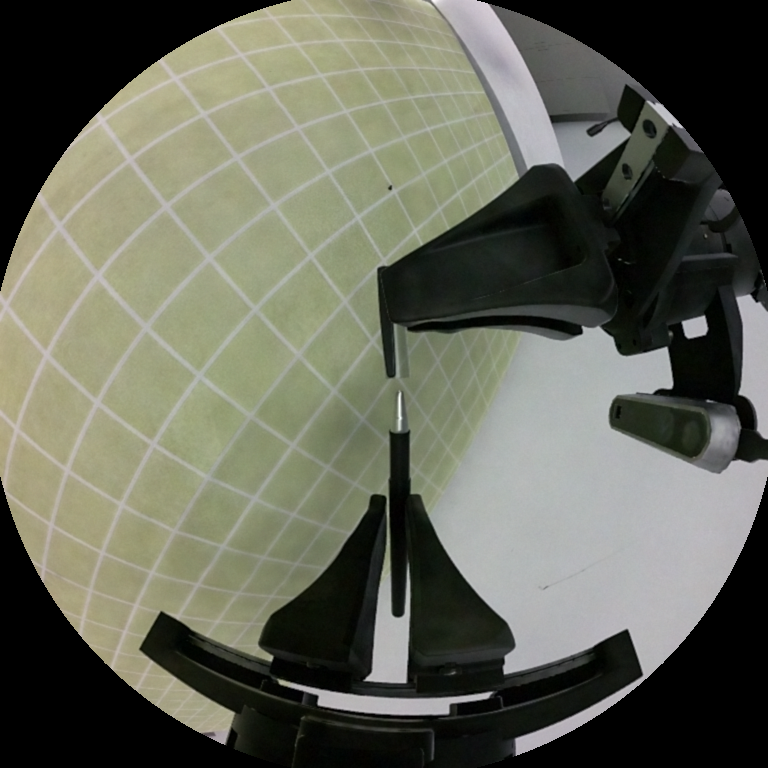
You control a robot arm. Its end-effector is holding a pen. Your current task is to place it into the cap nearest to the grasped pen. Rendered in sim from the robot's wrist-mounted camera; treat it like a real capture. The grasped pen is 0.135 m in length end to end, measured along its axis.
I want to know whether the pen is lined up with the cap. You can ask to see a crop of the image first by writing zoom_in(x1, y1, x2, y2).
zoom_in(340, 350, 460, 470)
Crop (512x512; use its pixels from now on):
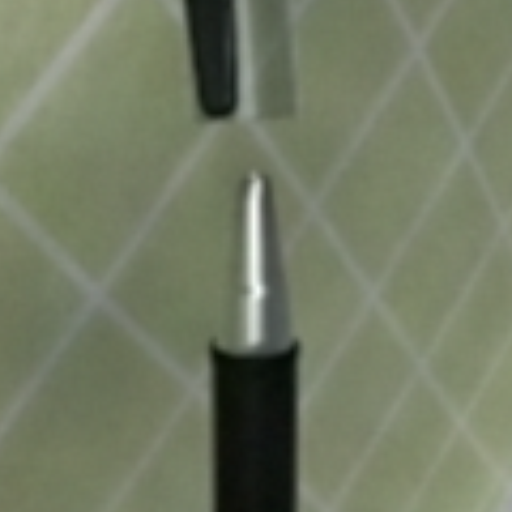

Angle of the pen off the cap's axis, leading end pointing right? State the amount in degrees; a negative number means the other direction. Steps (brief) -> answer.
Leading end at [253, 175]
20 mm back along its center line: [254, 390]
If it were straight, that would be at [269, 399]
The difference has a component of 14.9 px left
At about 11.07 px/mm, that's 14.9 / 11.07 = 1.3 mm
Its tail end leans asin(1.3 / 20) = 4° that way, so its leading end points right
Answer: 4

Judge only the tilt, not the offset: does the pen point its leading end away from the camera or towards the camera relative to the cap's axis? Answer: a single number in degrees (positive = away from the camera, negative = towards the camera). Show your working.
If it were straight, the pen would be seen about 91° from end-on
It's seen about 99° from end-on
Its tail end leans 99 - 91 = 8° away from the camera, so its leading end points towards the camera
Answer: -8
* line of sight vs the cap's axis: 88°
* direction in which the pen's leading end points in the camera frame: [-0.02, -0.99, -0.14]
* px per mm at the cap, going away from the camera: 0.4
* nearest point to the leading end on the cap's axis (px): [251, 175]
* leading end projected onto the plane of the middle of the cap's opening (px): [248, 120]
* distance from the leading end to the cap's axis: 0.7 mm
